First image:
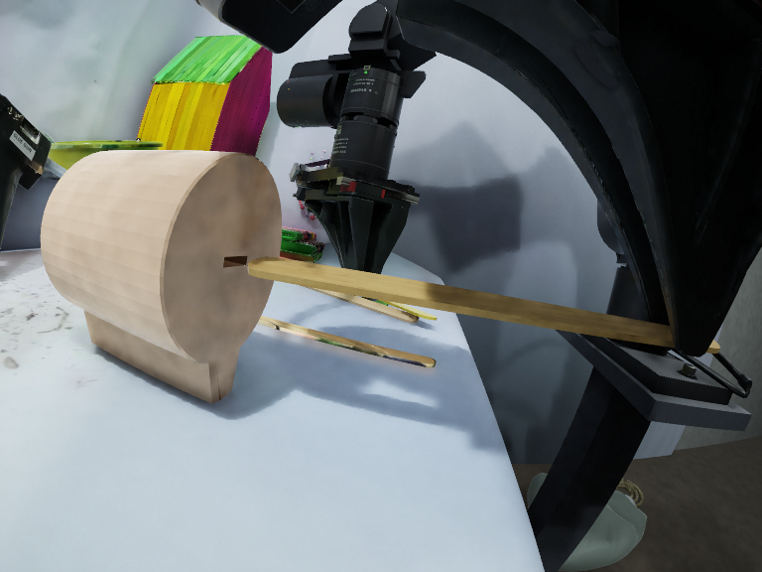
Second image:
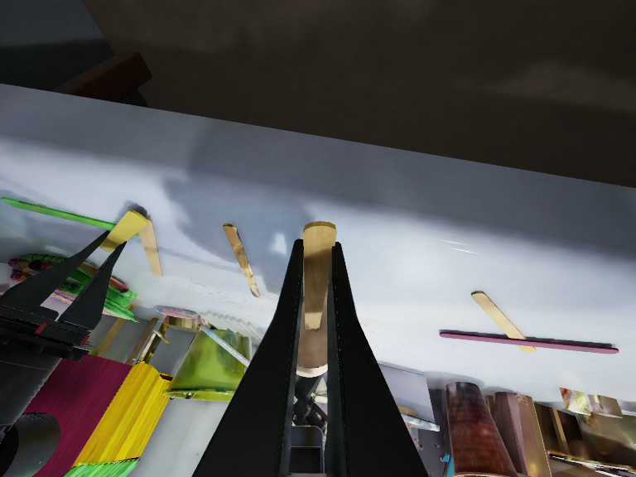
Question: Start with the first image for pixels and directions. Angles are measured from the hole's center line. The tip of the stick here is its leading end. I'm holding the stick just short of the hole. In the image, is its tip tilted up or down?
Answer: Down

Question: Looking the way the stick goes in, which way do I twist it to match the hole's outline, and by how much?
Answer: Clockwise, 15°

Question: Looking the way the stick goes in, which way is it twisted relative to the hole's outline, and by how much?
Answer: Counterclockwise, 15°

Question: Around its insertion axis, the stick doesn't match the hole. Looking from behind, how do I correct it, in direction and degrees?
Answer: Clockwise by 15°
